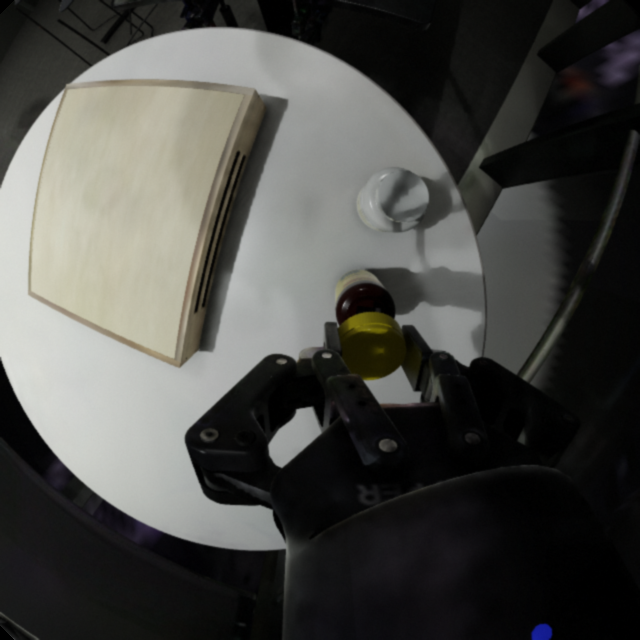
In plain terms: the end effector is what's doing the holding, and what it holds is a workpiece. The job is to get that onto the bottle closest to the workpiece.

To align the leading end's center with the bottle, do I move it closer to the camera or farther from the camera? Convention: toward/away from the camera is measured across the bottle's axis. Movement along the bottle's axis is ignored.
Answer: Farther
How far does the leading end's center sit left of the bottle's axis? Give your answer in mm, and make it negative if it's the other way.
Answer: 4.3
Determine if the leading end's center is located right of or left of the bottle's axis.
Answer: Left
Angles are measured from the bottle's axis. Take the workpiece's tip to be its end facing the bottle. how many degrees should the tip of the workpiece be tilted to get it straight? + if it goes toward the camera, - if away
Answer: -19°
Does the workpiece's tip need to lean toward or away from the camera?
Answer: It needs to lean away from the camera.
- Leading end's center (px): [368, 339]
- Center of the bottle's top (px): [368, 320]
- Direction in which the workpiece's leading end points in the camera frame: [-0.01, -0.60, 0.80]
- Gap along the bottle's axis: 60.8 mm
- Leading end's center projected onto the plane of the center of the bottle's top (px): [359, 311]
